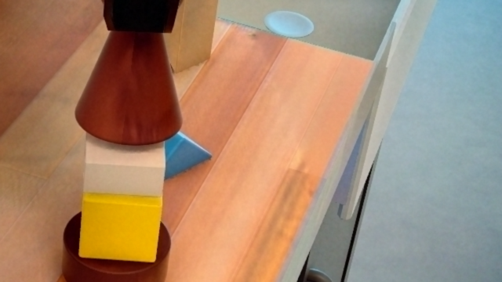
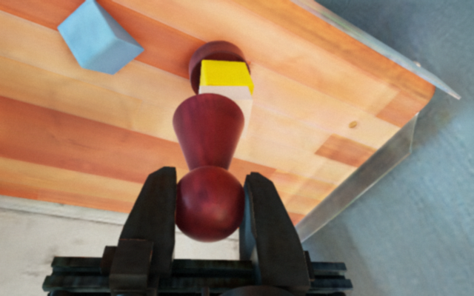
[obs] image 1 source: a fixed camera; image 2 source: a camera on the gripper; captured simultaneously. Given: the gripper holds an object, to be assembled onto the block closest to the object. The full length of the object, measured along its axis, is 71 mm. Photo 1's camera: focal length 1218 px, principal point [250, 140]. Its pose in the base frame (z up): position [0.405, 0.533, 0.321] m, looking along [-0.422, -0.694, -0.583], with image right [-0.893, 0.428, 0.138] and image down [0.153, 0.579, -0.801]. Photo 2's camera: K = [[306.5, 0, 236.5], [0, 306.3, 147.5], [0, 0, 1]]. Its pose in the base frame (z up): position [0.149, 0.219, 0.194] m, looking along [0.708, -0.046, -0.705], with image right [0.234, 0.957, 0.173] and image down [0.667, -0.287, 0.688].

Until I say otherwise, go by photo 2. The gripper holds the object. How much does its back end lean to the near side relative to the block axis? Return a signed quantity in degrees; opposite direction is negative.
1.5
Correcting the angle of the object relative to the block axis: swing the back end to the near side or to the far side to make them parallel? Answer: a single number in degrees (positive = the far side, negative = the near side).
1.5
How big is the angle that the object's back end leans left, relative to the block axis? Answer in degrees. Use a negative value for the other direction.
5.6
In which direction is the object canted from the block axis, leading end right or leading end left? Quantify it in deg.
5.6 deg right
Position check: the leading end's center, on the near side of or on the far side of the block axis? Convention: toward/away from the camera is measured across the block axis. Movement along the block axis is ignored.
near side
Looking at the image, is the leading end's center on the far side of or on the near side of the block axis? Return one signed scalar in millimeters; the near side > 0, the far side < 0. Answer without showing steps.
3.2
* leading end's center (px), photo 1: [128, 119]
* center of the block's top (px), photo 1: [125, 140]
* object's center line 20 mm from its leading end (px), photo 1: [133, 71]
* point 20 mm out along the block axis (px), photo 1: [130, 94]
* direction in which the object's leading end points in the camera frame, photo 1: [-0.13, 0.86, 0.50]
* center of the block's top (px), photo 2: [225, 120]
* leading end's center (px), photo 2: [208, 122]
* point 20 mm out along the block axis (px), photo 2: [231, 144]
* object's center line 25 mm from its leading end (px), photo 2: [209, 153]
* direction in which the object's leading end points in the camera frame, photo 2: [-0.07, -0.69, 0.72]
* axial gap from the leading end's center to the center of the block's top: 2.4 mm
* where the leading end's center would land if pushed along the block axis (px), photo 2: [208, 119]
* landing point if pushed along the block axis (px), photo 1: [128, 124]
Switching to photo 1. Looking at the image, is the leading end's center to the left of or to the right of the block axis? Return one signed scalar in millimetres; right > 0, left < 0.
0.4
